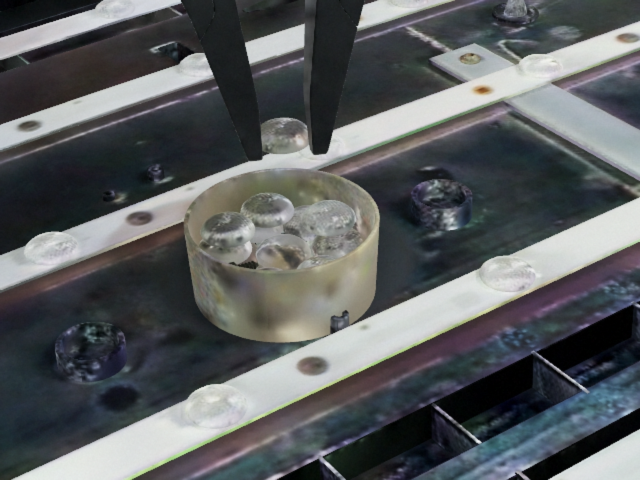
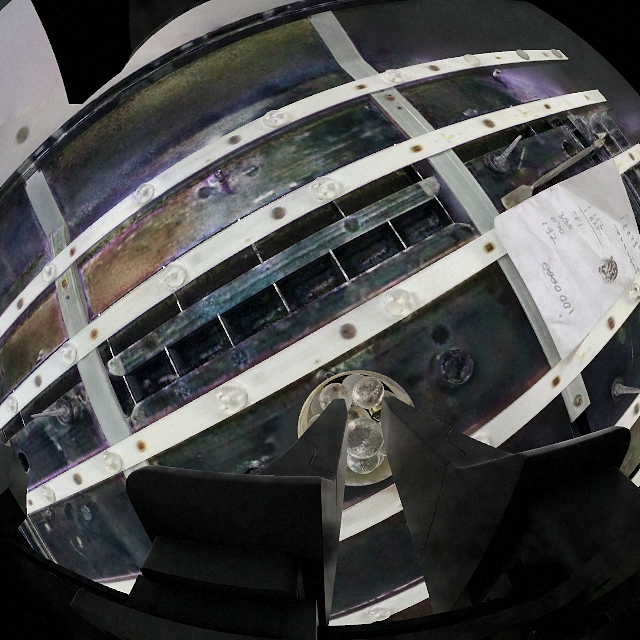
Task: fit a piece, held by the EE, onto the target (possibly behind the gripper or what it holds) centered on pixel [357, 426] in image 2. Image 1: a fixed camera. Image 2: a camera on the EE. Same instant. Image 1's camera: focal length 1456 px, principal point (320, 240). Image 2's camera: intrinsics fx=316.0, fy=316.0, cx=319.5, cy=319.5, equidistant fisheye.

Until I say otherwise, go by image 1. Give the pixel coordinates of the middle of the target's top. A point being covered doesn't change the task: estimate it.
(282, 243)
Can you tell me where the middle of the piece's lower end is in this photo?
(282, 140)
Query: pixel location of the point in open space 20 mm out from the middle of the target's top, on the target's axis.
(279, 182)
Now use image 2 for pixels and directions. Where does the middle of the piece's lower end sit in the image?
(362, 437)
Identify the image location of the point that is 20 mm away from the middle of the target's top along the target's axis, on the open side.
(361, 436)
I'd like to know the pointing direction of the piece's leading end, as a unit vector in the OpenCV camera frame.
[0.01, 0.12, 0.99]
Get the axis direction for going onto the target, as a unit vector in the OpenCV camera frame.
[0.03, 0.12, 0.99]
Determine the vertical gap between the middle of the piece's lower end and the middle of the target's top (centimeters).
3.53 cm
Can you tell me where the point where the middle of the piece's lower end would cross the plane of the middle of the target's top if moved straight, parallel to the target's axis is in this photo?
(354, 419)
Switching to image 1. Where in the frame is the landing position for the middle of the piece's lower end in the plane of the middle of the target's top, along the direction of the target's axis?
(287, 249)
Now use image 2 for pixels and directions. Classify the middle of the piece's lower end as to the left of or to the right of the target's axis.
left
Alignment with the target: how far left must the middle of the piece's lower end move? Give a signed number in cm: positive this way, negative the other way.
-0.11
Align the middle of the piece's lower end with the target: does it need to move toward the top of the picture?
no
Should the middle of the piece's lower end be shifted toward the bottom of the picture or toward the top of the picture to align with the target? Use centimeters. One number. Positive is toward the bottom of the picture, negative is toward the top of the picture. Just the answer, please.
0.36
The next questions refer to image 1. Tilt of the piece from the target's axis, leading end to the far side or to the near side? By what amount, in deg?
0°
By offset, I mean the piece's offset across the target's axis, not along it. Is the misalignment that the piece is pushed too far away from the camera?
No
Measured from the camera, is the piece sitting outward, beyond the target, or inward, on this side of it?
Inward
